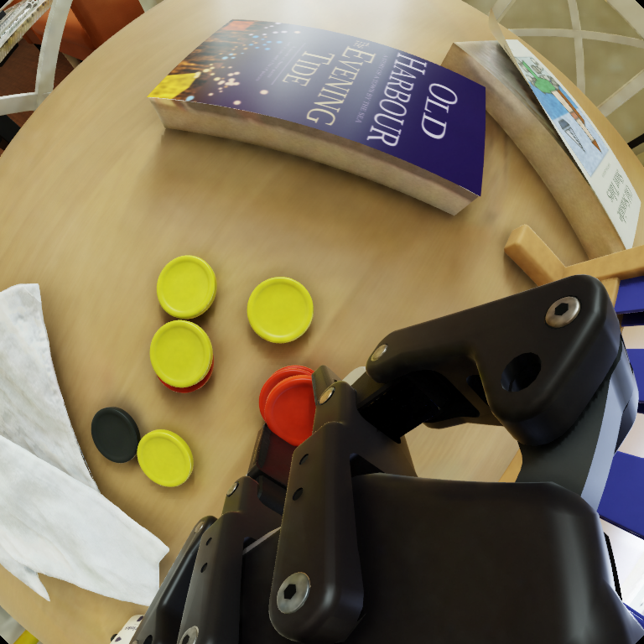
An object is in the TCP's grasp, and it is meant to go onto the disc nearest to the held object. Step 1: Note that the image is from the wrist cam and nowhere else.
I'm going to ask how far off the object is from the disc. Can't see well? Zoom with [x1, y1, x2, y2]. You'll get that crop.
[210, 330, 350, 470]
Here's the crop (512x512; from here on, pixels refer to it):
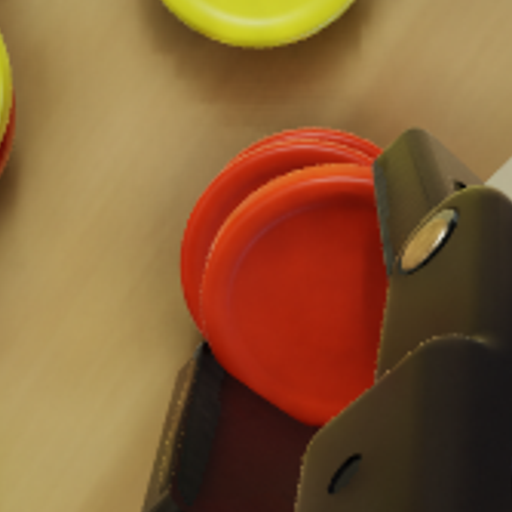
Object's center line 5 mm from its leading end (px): (341, 308)
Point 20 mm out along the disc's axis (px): (306, 307)
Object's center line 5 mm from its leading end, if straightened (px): (341, 301)
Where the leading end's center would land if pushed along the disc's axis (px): (337, 276)
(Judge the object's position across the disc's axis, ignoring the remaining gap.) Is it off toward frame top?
No
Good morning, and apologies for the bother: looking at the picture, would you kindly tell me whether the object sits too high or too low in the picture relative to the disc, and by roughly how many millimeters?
Too low, by 0.8 mm
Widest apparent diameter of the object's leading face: 271 px
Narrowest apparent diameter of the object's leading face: 247 px
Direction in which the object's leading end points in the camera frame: [-0.08, -0.12, 0.99]
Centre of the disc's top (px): (306, 269)
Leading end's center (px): (340, 291)
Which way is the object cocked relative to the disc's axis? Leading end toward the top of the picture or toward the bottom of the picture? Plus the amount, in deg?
11° up
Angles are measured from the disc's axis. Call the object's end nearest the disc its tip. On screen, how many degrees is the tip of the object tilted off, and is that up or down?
11°, up
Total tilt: 11°
